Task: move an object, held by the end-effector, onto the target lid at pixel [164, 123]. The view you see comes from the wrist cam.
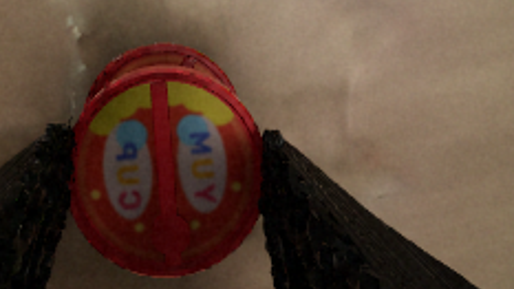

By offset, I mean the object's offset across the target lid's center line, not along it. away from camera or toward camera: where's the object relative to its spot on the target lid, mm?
away from camera, 2.5 mm
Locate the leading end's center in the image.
(165, 162)
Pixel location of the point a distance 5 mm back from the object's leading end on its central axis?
(165, 171)
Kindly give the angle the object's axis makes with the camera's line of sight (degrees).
22.3°
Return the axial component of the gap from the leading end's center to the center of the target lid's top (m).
0.0230 m
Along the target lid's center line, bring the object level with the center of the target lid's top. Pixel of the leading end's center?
(165, 131)
